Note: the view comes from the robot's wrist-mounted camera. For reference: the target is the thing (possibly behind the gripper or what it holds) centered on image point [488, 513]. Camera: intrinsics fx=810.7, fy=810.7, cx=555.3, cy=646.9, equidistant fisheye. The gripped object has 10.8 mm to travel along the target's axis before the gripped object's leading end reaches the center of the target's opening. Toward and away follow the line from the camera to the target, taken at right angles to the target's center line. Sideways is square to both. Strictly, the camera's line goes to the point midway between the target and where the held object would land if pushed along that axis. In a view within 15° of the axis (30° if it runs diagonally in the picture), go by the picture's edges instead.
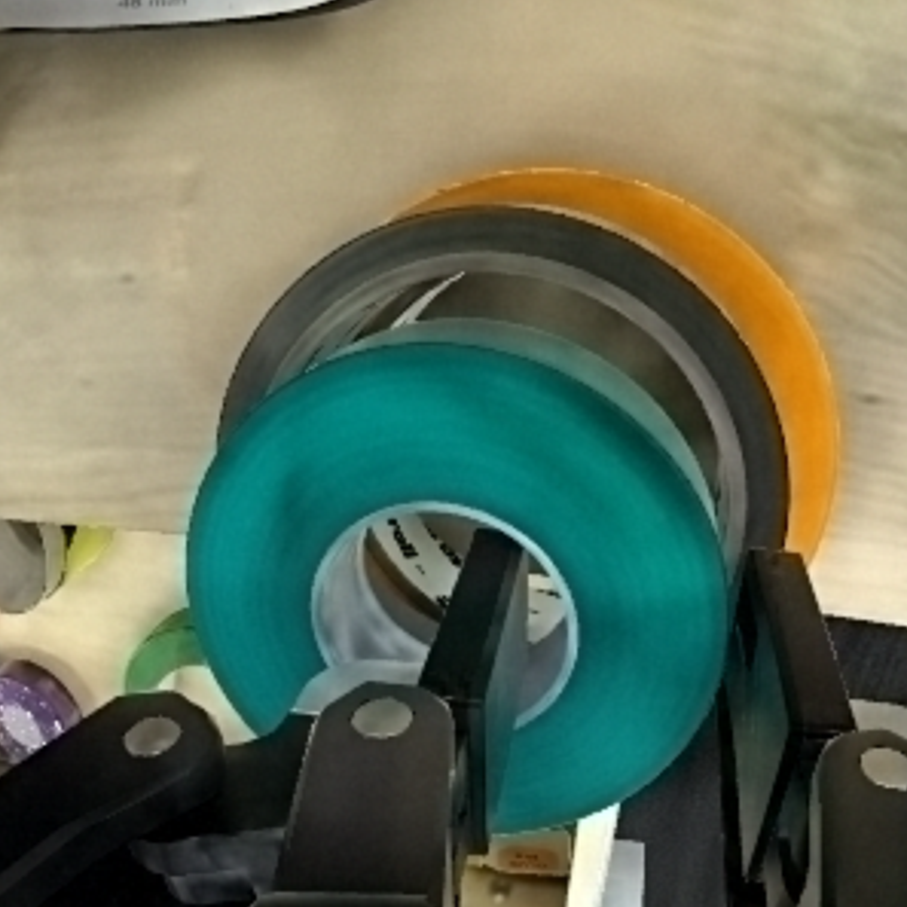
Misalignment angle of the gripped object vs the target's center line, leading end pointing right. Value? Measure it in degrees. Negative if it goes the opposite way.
-1

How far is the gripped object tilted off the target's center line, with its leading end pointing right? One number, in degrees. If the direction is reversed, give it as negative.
-1

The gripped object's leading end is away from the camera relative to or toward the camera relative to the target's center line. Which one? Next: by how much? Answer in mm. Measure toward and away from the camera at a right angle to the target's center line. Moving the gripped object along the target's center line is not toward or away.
Away, 4 mm

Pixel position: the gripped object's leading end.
(469, 563)

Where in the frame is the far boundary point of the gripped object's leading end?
(387, 732)

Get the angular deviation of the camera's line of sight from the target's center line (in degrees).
25°

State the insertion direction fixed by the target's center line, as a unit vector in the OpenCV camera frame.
[0.12, -0.52, 0.85]

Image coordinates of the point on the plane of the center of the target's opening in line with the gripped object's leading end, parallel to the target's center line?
(483, 534)
